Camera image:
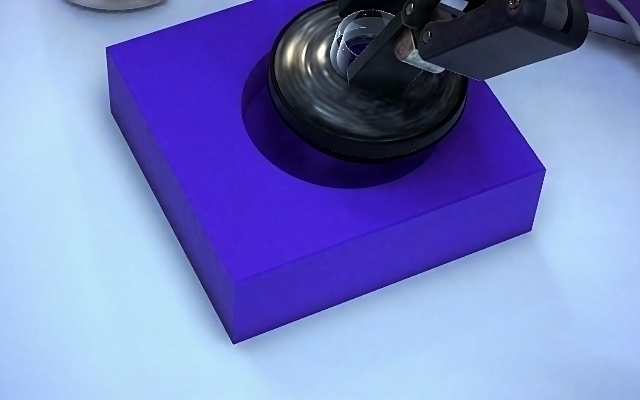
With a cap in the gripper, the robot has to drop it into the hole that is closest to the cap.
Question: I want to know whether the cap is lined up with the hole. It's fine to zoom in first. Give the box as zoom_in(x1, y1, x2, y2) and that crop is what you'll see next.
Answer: zoom_in(180, 0, 560, 380)
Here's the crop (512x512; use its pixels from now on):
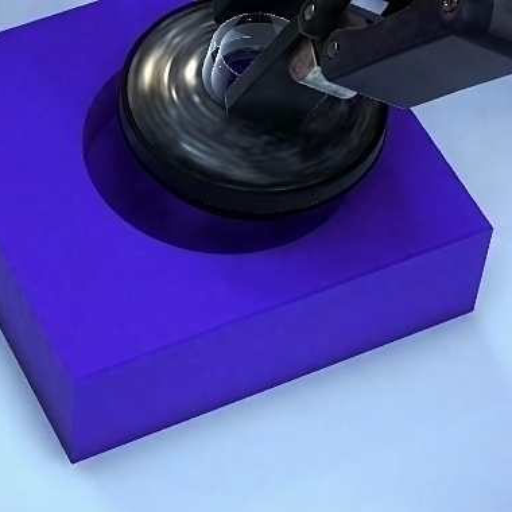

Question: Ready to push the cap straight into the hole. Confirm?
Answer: No. Move the cap 7.9 mm left and 3.8 mm away from the camera. Then push it straight in.
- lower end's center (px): (250, 126)
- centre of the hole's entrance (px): (221, 143)
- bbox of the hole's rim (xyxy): [82, 39, 360, 254]
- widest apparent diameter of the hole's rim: 279 px
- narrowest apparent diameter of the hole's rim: 213 px
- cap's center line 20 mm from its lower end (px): (256, 80)
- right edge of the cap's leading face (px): (369, 139)
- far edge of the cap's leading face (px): (258, 38)
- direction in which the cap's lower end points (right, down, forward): [-0.07, 0.60, 0.80]
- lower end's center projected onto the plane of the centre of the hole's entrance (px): (247, 155)
